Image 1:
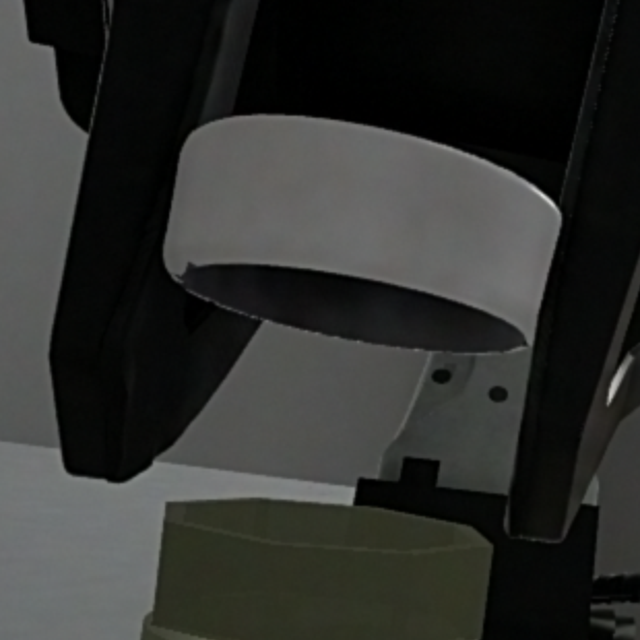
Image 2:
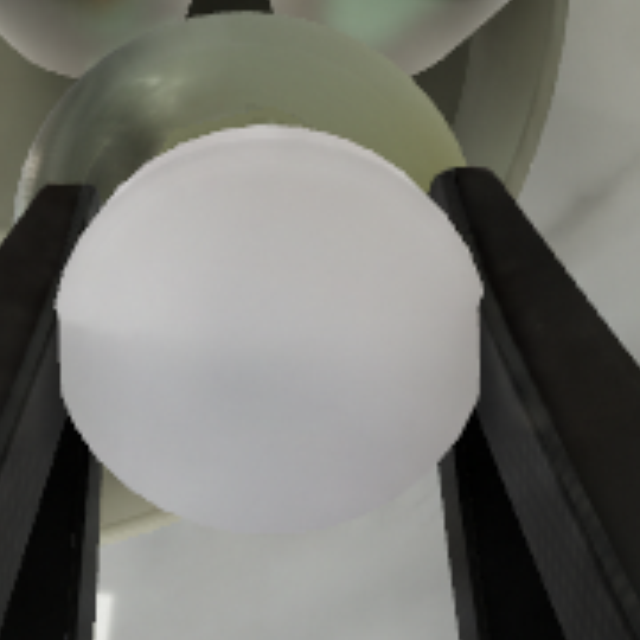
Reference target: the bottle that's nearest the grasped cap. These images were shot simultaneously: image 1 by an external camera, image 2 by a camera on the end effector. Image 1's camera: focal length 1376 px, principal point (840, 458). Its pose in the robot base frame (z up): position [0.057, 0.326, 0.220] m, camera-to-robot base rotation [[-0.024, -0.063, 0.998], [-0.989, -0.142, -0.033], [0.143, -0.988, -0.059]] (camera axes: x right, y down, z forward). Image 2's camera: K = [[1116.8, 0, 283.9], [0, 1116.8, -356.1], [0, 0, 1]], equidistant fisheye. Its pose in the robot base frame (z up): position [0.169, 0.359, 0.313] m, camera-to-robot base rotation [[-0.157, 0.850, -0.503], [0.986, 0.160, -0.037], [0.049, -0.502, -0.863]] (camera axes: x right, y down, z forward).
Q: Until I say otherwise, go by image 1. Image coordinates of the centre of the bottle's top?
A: (330, 523)
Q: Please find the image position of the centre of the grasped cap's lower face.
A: (360, 314)
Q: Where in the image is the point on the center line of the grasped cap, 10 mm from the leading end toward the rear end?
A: (379, 200)
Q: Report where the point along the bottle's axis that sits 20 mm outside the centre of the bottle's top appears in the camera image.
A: (361, 277)
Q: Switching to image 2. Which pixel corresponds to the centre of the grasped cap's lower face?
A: (269, 310)
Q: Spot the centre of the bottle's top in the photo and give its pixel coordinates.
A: (255, 236)
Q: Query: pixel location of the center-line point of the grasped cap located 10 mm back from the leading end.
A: (272, 346)
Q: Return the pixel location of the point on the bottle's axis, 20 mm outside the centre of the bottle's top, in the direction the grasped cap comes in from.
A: (261, 237)
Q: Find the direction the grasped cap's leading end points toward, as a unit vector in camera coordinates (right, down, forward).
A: [-0.03, 0.32, 0.95]
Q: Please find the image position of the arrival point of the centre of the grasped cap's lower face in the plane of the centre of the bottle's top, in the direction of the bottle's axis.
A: (262, 298)
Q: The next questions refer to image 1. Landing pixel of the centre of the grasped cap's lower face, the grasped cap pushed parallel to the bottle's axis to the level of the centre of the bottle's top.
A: (335, 513)
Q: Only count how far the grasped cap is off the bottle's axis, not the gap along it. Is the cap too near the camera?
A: No
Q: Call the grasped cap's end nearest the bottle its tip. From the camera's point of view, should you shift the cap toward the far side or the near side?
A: The near side
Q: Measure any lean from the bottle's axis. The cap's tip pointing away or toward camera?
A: toward
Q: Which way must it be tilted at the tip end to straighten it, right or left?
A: right
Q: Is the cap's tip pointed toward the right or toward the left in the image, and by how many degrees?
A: Toward the left, 2.6°
